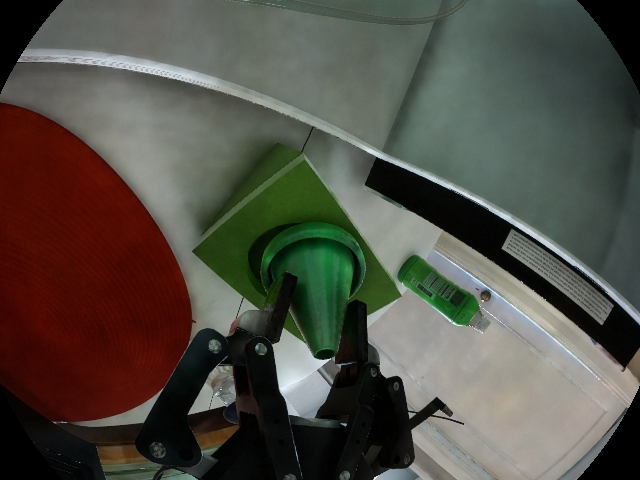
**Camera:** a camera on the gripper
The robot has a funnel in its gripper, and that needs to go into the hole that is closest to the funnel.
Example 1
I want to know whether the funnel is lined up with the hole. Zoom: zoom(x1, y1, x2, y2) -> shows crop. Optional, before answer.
zoom(210, 160, 430, 380)
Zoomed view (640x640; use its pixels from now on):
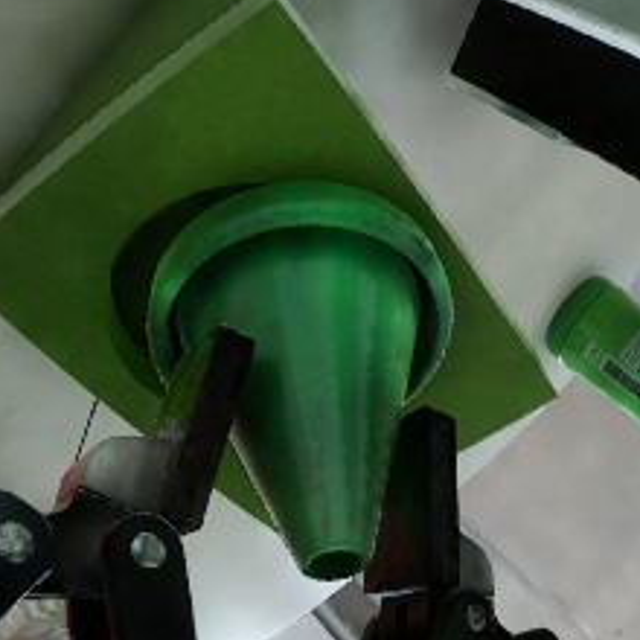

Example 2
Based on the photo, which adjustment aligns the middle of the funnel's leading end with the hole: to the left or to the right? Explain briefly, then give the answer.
Leading end at [298, 312], hole at [252, 318]
Gap along the axis ≈ 0.6 mm
Pushed straight in, it lands at [298, 311]
Its miss has a component of 47.2 px to the right
Scale that way ≈ 4.23 px/mm
Offset = 47.2 / 4.23 = 11.2 mm
So: left

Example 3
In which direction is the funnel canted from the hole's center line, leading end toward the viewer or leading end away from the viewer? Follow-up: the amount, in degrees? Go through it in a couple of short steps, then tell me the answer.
If it were straight, the funnel would be seen about 37° from end-on
It's seen about 38° from end-on
Its tail end leans 38 - 37 = 1° away from the viewer, so its leading end points toward the viewer
So: 1° toward
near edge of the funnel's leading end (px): [290, 180]
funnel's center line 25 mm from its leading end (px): [309, 385]
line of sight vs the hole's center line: 37°
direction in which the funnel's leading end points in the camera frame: [-0.11, -0.51, 0.85]
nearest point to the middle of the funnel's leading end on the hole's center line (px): [252, 319]
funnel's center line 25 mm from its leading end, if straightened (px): [308, 384]
